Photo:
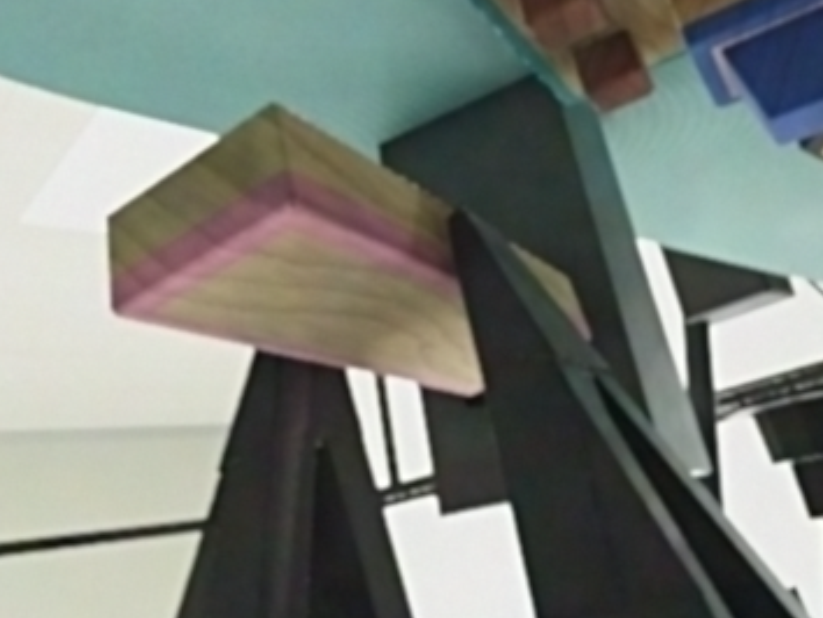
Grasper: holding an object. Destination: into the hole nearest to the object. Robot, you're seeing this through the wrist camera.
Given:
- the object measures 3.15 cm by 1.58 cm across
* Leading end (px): (517, 336)
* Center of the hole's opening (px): (522, 354)
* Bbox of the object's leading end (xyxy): [448, 274, 594, 397]
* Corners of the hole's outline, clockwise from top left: (452, 336), (579, 296), (601, 374), (467, 410)
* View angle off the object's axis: 26.4°
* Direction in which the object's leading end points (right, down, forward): [0.53, 0.31, 0.79]
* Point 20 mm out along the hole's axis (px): (484, 343)
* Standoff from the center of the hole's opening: 11.8 mm
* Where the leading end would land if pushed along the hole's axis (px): (538, 343)
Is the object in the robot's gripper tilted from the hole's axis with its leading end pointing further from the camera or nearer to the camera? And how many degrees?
Nearer, 1.3°
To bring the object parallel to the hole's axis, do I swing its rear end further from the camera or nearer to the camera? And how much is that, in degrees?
Nearer, 1.3°
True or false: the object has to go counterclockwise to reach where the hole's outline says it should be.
False.
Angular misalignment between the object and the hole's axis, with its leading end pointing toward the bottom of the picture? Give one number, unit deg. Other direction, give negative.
+1.1
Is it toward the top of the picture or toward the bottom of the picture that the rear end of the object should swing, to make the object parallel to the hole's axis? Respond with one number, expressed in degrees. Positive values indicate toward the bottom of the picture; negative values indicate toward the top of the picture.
+1.1
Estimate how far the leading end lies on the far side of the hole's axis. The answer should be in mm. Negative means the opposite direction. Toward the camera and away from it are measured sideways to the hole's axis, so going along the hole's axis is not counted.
-3.1
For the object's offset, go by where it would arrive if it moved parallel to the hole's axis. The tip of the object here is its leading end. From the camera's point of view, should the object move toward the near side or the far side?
Toward the far side.
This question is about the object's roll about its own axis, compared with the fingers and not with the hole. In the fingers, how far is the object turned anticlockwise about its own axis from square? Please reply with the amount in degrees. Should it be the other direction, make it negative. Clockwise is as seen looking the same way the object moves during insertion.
+6.9
